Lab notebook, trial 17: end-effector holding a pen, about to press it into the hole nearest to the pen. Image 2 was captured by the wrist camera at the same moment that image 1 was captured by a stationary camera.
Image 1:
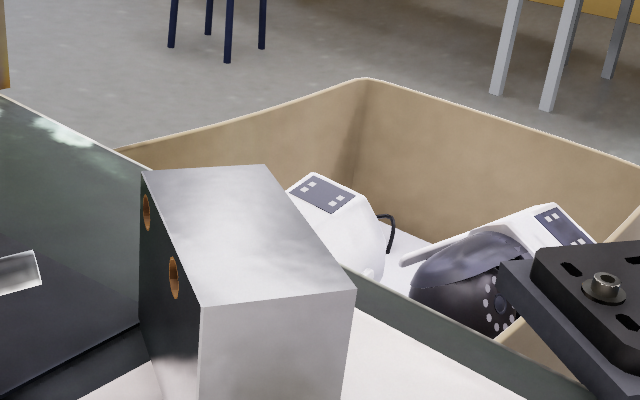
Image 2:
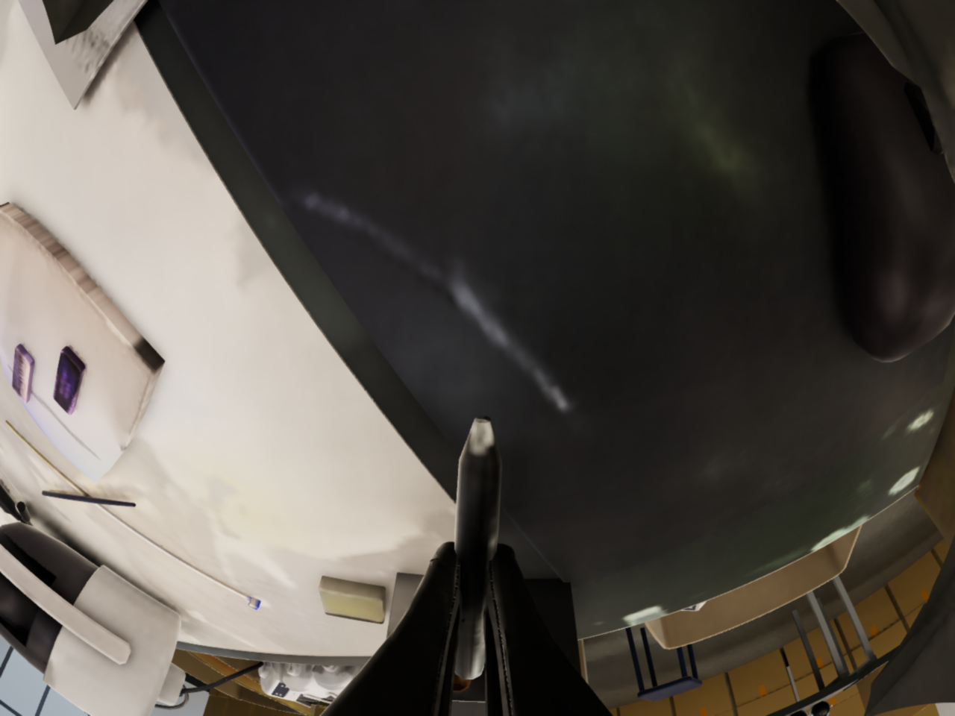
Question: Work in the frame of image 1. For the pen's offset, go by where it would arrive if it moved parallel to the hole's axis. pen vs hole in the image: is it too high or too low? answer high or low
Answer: high
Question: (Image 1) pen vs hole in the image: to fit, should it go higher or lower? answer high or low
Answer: low
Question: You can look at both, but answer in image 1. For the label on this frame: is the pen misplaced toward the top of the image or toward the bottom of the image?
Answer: Top
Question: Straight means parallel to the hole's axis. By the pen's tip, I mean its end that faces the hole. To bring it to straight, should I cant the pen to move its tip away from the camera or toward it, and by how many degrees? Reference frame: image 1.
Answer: Tip away from the camera, 6°
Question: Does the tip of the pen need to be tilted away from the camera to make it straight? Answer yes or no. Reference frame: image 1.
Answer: yes
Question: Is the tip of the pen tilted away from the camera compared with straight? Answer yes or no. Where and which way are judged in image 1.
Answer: no
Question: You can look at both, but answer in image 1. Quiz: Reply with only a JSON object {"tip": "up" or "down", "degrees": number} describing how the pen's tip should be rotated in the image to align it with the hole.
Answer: {"tip": "down", "degrees": 10}
